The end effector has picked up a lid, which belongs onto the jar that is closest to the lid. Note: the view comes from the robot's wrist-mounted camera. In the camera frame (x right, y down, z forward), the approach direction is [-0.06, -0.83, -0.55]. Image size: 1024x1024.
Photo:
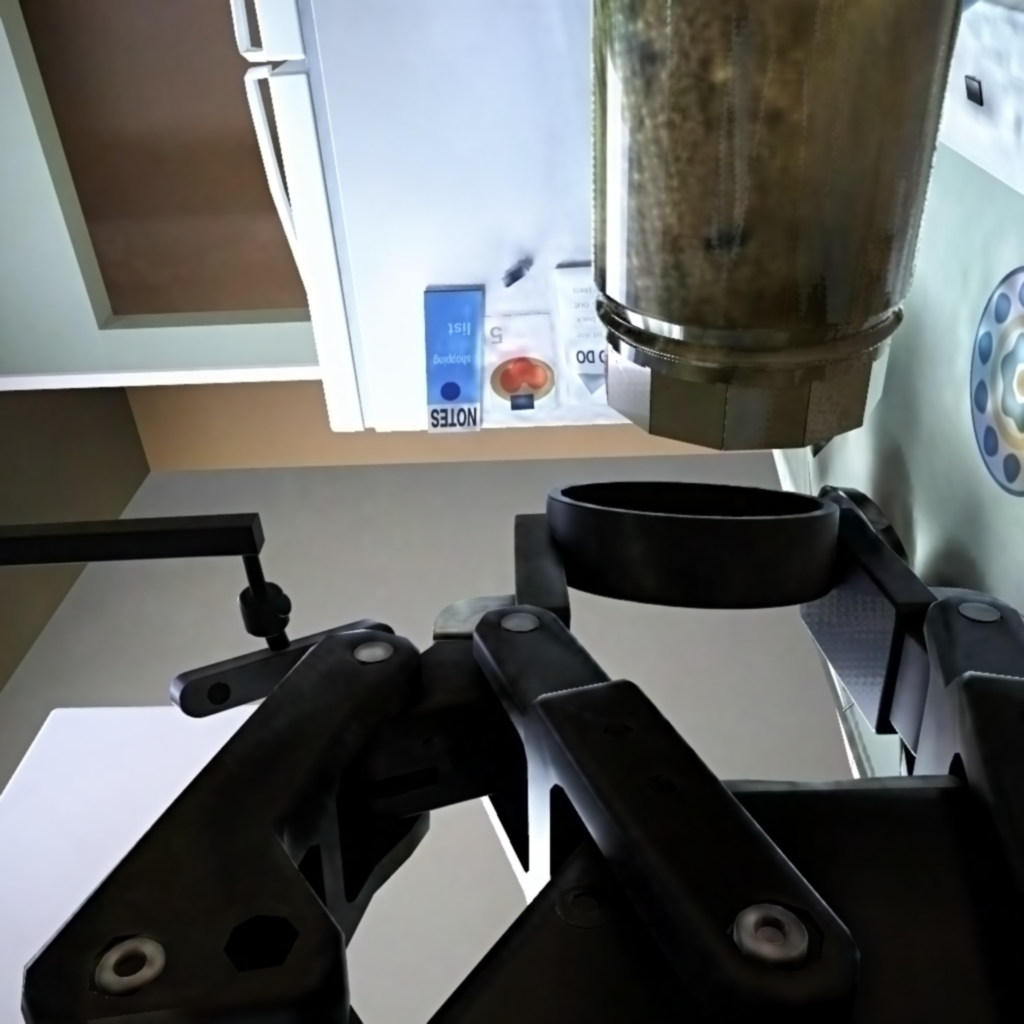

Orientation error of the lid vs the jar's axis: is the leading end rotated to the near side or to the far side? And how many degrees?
far side, 25.4 deg
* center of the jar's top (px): (737, 384)
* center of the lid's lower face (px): (689, 496)
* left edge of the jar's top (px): (603, 379)
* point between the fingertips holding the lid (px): (676, 557)
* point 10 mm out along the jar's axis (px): (732, 440)
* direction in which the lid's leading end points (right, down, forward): [0.03, -0.99, -0.15]
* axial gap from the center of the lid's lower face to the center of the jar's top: 20.7 mm
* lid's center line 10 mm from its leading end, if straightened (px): (686, 545)
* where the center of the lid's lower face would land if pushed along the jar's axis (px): (695, 384)
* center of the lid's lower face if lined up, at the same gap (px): (728, 497)
